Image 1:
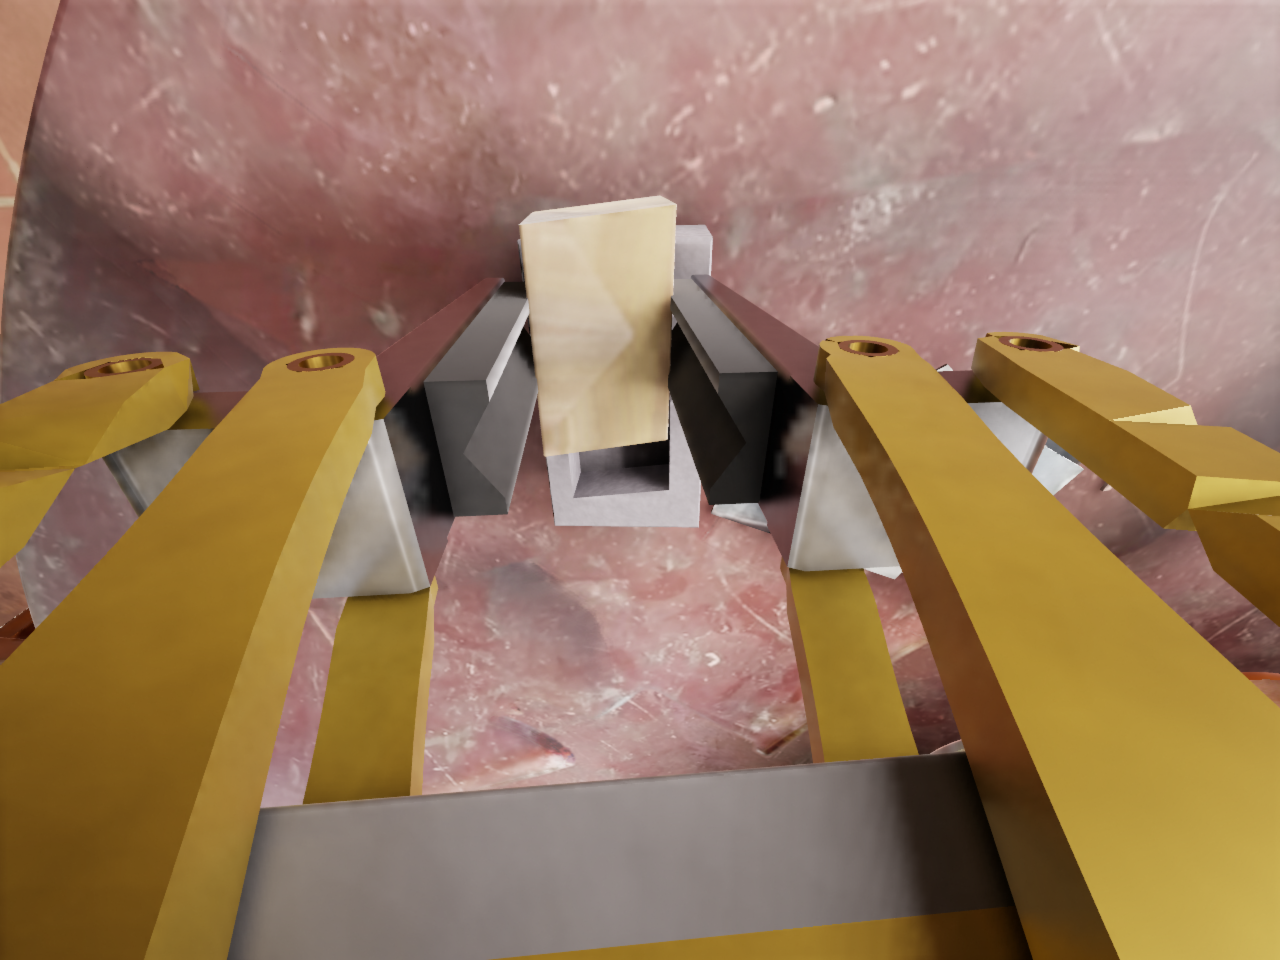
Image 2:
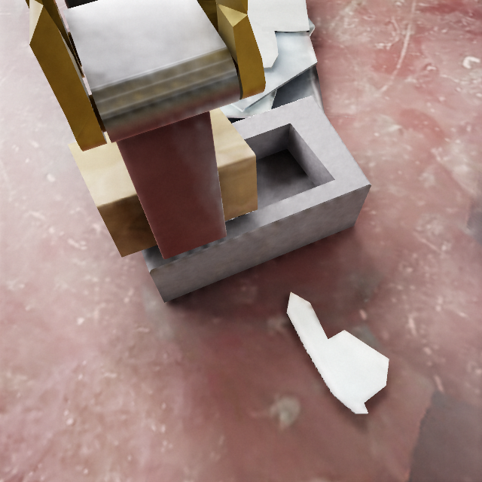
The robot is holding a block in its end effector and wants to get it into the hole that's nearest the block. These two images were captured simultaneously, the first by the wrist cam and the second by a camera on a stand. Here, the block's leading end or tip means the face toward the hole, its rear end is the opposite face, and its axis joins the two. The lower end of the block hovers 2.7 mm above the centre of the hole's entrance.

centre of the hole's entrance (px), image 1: (617, 421)
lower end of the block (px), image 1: (600, 312)
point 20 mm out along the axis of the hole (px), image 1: (610, 453)
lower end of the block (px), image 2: (174, 204)
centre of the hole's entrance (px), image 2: (252, 172)
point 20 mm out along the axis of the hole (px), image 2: (252, 139)
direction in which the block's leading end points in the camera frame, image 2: [0.05, 0.55, 0.83]
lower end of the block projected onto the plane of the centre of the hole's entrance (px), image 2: (175, 207)
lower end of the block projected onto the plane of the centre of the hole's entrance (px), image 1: (601, 309)
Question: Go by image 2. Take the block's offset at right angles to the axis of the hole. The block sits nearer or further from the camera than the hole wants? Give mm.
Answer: Nearer, 11.8 mm.
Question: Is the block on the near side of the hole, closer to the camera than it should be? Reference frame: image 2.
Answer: Yes
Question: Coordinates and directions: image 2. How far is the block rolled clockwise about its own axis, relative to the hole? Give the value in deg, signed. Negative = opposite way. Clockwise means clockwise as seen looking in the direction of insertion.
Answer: +1
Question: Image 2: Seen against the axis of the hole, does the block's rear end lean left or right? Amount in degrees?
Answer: 1° left
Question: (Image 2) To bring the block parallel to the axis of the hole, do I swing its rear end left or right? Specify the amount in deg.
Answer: 1° right
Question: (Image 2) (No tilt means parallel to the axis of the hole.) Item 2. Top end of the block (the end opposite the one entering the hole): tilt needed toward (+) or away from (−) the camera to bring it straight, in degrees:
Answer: 8°
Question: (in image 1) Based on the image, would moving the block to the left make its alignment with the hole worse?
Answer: Yes
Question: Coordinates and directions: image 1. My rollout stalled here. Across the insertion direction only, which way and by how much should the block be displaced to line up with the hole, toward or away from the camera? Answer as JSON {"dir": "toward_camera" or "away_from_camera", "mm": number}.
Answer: {"dir": "away_from_camera", "mm": 29.7}
